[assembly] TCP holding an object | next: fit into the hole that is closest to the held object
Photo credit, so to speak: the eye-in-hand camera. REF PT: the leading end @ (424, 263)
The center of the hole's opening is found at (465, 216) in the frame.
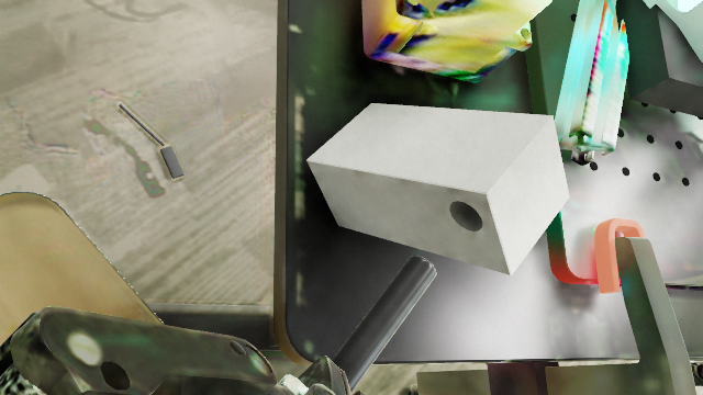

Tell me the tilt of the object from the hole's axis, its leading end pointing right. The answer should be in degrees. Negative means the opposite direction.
-4
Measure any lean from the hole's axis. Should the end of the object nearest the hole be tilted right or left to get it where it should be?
right
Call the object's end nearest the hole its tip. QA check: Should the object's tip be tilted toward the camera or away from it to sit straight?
The tip should be tilted 6° away from the camera.
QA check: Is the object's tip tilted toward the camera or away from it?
The tip is tilted 6° toward the camera.
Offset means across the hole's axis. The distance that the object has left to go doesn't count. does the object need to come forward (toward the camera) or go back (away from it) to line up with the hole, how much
back, 6.2 mm
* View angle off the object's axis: 67°
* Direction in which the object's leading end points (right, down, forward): [0.59, -0.70, 0.40]
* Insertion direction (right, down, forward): [0.63, -0.61, 0.48]
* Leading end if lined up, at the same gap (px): (419, 270)
